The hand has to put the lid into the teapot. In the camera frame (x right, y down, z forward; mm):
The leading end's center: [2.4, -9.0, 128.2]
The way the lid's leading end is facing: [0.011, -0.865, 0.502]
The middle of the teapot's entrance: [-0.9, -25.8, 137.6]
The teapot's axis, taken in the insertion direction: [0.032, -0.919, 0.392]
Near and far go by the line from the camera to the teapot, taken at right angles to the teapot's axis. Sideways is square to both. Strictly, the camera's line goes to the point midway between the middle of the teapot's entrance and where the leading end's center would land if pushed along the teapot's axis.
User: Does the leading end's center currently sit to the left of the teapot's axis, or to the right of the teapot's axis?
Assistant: Right

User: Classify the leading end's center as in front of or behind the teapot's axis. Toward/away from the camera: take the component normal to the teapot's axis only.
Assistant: In front

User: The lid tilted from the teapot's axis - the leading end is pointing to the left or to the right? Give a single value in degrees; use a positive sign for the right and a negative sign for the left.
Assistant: -1.1

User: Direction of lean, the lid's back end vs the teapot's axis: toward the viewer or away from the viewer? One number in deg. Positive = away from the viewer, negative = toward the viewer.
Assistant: -7.1
